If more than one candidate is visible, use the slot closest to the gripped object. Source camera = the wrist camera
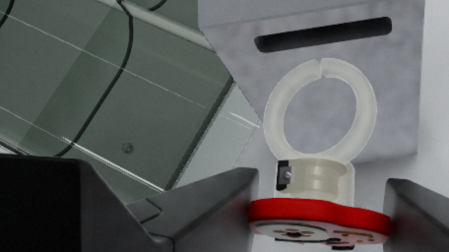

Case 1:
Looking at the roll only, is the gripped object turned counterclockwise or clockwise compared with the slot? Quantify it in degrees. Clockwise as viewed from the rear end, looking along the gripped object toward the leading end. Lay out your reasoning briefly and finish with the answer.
Across its leading end, its midline runs from [295, 65] to [348, 56]
Matched to the slot, that would run from [293, 61] to [350, 60]
So it's rolled about 17° counterclockwise
Answer: counterclockwise, 17°
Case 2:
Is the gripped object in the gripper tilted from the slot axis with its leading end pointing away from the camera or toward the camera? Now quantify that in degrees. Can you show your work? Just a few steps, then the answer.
Leading end at [321, 61]
30 mm back along its center line: [313, 211]
If it were straight, that would be at [338, 211]
The difference has a component of 0.9 px toward the camera
At about 1.17 px/mm, that's 0.9 / 1.17 = 0.8 mm
Its rear end leans asin(0.8 / 30) = 2° that way, so its leading end points away from the camera
Answer: away, 2°
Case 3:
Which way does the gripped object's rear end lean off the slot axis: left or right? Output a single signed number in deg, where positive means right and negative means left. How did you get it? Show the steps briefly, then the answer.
Leading end at [321, 61]
30 mm back along its center line: [313, 211]
If it were straight, that would be at [338, 211]
The difference has a component of 25.0 px left
At about 5.6 px/mm, that's 25.0 / 5.6 = 4.5 mm
Its rear end leans asin(4.5 / 30) = 9° that way, so its leading end points right
Answer: -9
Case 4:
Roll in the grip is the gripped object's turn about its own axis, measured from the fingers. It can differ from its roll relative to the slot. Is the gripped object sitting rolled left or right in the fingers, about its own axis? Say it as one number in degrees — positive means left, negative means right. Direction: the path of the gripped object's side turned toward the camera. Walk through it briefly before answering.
Across its leading end, its midline runs from [295, 65] to [348, 56]
Square in the fingers, that would run from [292, 59] to [350, 62]
So it's rolled about 27° left
Answer: 27
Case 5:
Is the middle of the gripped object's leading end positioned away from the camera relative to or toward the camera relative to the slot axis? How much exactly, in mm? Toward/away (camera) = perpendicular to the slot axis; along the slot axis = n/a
away, 5.8 mm
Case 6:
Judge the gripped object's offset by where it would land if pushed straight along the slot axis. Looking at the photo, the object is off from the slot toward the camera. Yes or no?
No
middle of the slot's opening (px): [323, 35]
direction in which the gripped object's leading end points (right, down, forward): [0.06, -0.91, 0.40]
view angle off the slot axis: 62°
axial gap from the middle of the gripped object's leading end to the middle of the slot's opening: 2.5 mm
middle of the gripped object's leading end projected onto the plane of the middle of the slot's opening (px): [320, 49]
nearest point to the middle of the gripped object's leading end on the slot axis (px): [324, 47]
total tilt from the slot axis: 9°
